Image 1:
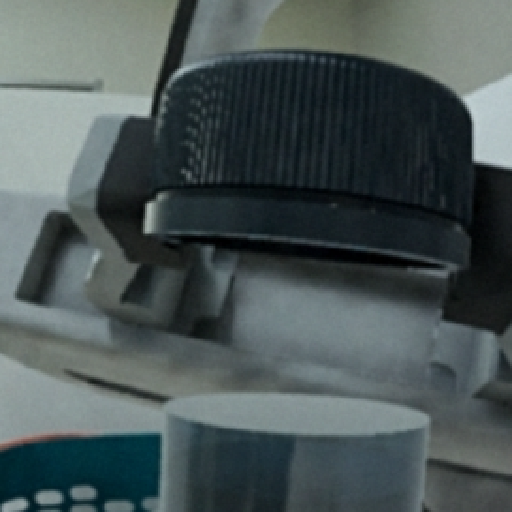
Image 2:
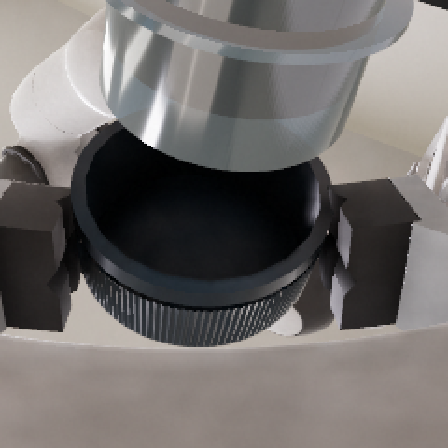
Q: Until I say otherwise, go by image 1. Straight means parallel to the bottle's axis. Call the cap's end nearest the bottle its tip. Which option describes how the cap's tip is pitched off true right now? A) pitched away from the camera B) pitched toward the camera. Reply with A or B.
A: A

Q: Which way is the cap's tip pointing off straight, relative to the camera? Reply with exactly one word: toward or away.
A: away

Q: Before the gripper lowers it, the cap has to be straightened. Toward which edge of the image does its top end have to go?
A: Left
